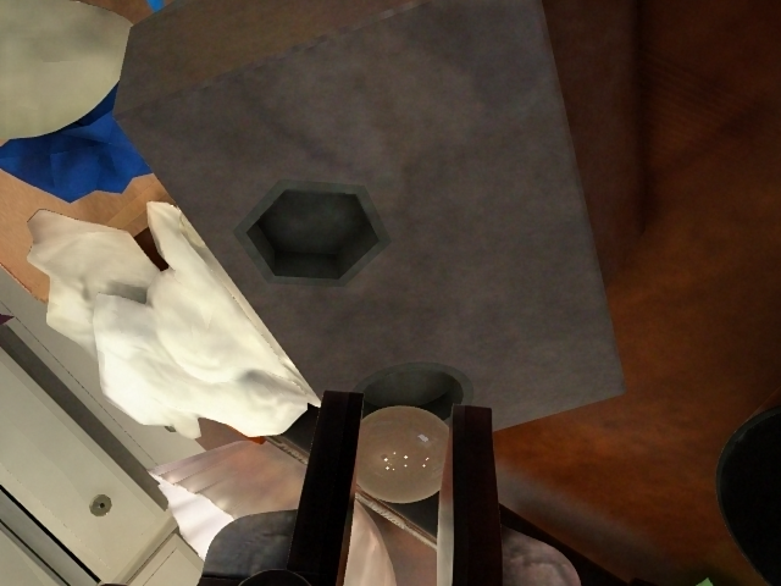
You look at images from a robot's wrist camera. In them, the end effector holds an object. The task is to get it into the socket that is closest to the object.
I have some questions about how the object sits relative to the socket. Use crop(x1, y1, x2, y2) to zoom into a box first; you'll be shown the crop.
crop(260, 250, 520, 510)
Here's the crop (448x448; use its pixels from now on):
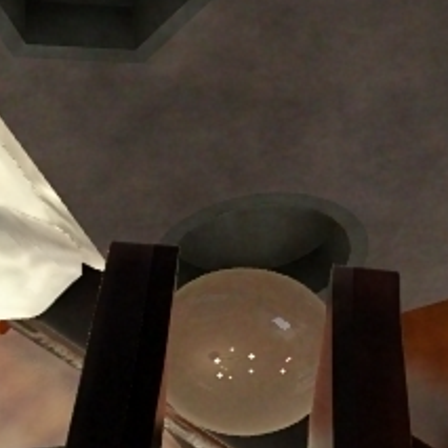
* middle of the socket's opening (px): (259, 261)
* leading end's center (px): (245, 325)
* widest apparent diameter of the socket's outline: 186 px
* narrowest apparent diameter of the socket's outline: 106 px
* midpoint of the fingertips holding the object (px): (245, 326)
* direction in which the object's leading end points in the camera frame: [0.05, -0.51, 0.86]
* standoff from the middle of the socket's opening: 14.2 mm
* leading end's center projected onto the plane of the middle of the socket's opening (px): (229, 218)
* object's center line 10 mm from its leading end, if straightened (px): (258, 409)
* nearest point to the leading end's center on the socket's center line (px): (276, 366)
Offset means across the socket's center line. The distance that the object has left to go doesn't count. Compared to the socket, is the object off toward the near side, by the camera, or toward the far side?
Toward the near side, 9.0 mm.
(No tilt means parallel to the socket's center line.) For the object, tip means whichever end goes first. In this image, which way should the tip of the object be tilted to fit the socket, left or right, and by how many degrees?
Left, 7 degrees
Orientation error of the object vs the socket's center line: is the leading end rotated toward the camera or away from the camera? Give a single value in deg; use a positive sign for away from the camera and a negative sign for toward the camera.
17
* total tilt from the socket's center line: 18°
